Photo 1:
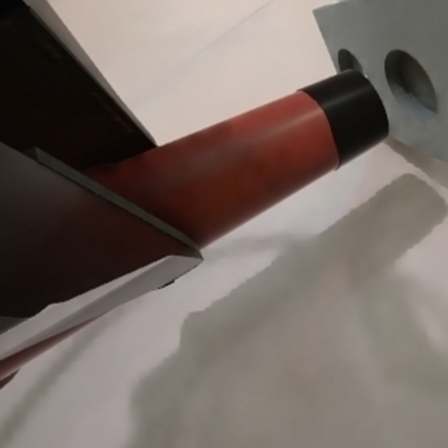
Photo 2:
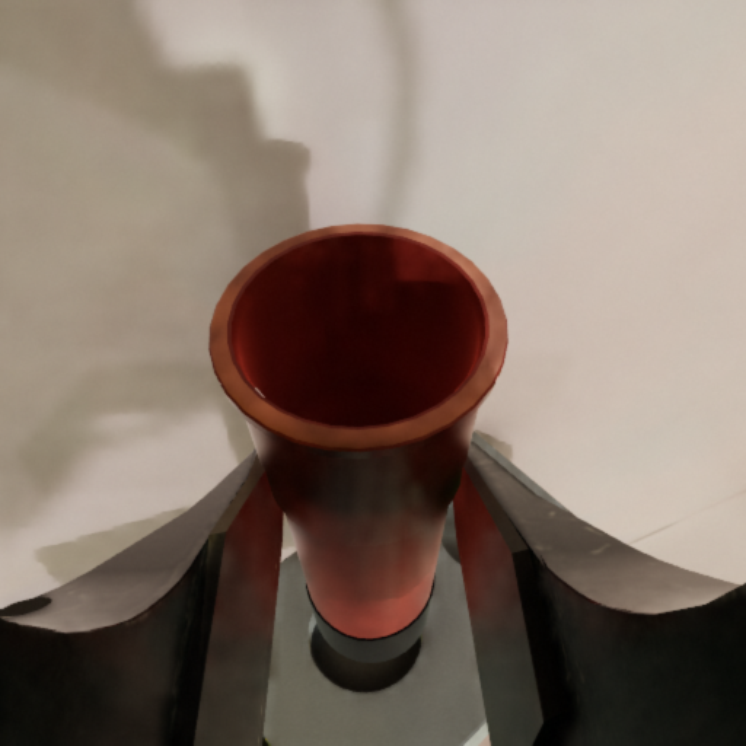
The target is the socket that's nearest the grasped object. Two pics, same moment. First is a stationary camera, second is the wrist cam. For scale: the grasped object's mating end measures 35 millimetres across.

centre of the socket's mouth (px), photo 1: (408, 87)
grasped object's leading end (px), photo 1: (364, 106)
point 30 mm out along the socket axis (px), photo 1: (354, 117)
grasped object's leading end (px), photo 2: (371, 603)
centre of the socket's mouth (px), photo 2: (365, 632)
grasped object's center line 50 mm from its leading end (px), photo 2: (368, 533)
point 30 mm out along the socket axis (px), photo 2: (362, 593)
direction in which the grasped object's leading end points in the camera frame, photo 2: [0.01, 0.61, 0.80]
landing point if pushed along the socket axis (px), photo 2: (372, 632)
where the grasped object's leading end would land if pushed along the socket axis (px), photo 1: (405, 83)

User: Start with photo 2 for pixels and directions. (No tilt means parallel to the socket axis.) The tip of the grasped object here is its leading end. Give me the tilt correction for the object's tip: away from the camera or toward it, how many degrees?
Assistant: Toward the camera, 4°

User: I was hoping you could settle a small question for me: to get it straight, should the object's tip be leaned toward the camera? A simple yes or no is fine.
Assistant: Yes

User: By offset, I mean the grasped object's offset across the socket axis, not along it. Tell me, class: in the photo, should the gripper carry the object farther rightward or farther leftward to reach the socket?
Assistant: It should carry it farther leftward.

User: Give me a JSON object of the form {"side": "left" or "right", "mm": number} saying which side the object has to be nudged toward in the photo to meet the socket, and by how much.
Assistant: {"side": "left", "mm": 2.5}

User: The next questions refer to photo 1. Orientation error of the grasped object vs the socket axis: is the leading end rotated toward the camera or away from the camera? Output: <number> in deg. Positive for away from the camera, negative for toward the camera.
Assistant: 4

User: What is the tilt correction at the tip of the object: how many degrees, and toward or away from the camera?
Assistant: 4° toward the camera

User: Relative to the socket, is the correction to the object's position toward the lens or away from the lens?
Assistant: Toward the lens

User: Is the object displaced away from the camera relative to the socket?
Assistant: Yes
